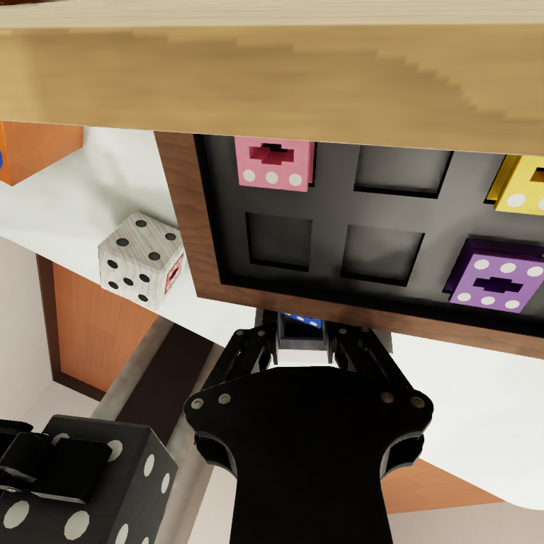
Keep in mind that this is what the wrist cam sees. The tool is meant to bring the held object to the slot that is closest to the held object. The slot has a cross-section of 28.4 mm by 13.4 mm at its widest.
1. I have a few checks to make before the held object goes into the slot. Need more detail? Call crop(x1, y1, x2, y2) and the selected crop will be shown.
crop(250, 260, 350, 360)
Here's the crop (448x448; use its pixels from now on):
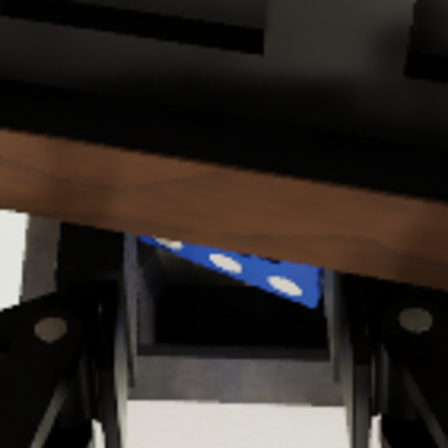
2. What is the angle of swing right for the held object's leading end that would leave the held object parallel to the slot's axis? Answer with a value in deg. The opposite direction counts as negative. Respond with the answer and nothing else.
4
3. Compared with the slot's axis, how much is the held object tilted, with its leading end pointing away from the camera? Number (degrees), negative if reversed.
-2
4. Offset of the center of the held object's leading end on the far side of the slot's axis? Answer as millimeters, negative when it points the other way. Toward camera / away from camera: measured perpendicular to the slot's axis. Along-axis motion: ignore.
6.5
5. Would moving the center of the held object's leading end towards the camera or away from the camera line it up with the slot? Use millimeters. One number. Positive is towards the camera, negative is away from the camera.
6.5
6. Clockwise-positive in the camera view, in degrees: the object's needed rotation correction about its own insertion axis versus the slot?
-20°
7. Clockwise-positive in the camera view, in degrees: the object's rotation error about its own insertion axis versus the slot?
20°
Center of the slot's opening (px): (242, 297)
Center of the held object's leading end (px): (240, 242)
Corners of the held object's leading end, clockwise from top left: (167, 176), (346, 243), (318, 312), (136, 241)
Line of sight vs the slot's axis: 18°
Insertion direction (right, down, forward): [0.16, 0.45, 0.88]
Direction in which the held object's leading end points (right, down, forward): [0.09, 0.50, 0.86]
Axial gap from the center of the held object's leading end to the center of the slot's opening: 3.5 mm
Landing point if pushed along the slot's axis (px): (242, 251)
